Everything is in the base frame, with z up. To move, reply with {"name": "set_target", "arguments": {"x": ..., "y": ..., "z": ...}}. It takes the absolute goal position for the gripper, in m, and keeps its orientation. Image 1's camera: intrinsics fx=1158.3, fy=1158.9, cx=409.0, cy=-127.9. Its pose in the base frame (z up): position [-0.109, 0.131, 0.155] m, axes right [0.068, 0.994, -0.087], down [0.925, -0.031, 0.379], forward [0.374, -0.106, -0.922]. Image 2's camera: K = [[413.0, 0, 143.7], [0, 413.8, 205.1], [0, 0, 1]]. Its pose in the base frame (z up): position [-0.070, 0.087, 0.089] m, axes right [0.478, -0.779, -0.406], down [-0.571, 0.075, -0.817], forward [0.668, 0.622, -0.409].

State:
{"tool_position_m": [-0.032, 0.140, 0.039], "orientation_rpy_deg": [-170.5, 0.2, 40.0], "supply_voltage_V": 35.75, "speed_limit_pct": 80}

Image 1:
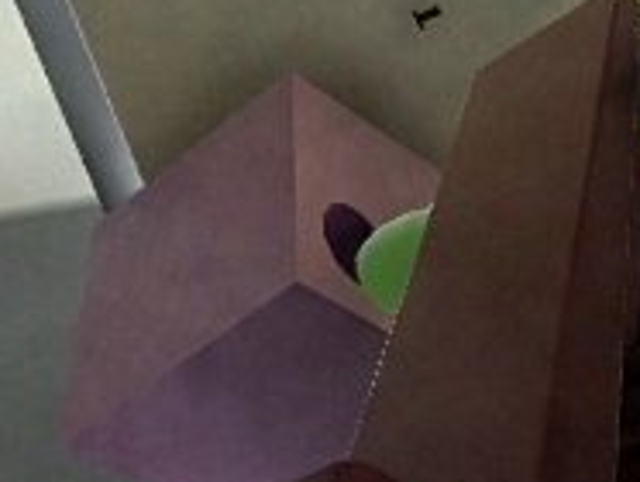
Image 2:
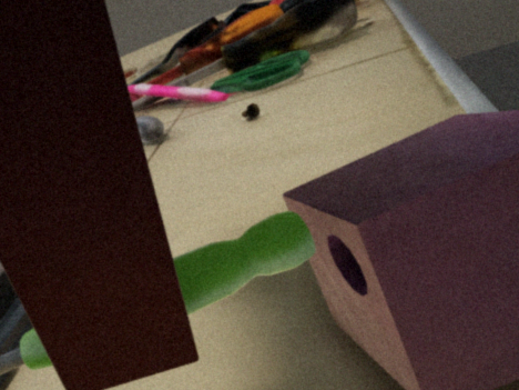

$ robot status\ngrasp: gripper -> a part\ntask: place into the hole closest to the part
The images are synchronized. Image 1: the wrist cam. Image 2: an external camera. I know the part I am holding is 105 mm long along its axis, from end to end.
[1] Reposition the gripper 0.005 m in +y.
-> {"name": "set_target", "arguments": {"x": -0.032, "y": 0.145, "z": 0.039}}

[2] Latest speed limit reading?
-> 80%

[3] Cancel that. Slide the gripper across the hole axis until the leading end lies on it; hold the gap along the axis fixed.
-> {"name": "set_target", "arguments": {"x": -0.032, "y": 0.140, "z": 0.028}}
